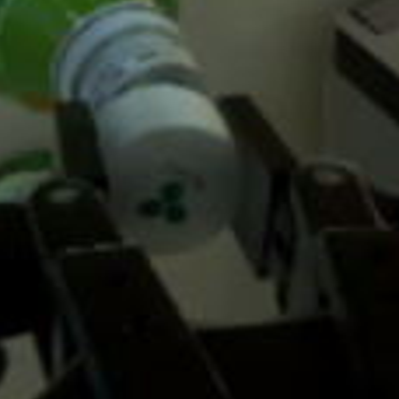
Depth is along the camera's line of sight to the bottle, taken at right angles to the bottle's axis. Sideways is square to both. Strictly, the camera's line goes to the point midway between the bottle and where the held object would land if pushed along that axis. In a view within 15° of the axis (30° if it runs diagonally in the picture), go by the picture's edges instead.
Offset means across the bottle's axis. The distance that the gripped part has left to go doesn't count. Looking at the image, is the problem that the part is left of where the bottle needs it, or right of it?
It's left of it.
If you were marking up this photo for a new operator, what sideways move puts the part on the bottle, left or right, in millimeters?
Right, 4.9 mm
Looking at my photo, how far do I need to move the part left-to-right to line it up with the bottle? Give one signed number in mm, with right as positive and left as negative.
+4.9 mm
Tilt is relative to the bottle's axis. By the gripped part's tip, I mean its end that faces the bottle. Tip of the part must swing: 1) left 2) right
1
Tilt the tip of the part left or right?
Left
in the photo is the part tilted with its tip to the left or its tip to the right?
right
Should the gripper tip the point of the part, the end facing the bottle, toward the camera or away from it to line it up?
Toward the camera
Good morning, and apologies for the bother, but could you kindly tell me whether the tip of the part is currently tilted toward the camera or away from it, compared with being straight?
Away
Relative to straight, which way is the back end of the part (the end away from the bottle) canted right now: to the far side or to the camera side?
Camera side
